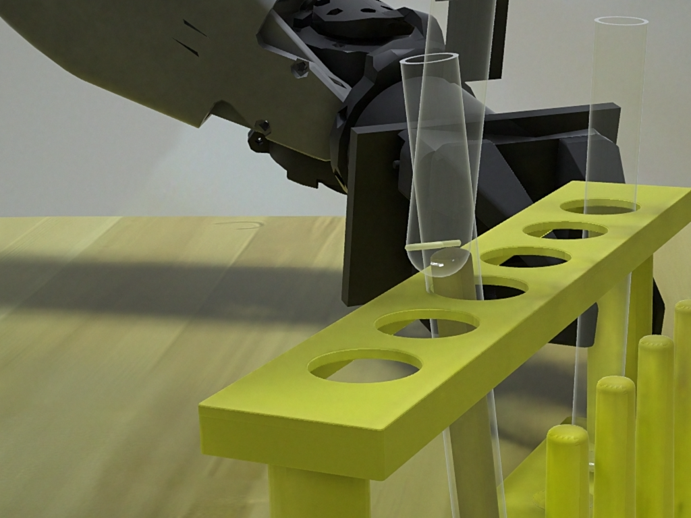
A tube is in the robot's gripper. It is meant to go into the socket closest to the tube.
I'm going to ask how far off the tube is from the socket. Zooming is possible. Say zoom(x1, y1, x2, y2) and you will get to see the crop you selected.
zoom(250, 0, 640, 390)
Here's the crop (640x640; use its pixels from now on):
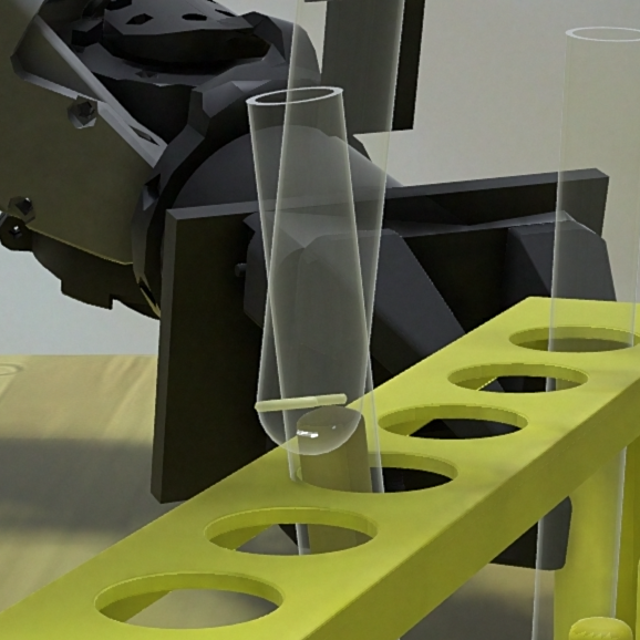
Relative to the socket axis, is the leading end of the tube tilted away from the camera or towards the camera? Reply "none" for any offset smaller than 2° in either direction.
Towards
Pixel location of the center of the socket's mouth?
(290, 530)
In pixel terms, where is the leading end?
(304, 454)
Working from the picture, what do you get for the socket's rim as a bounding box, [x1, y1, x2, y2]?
[204, 507, 377, 556]
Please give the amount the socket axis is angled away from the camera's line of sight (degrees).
74°
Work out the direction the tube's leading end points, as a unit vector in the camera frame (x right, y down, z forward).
[-0.09, 0.99, 0.10]
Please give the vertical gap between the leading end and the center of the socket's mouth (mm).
10.0 mm
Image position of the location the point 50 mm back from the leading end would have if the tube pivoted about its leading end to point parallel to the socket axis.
(303, 75)
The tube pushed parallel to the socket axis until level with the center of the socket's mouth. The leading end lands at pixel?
(305, 527)
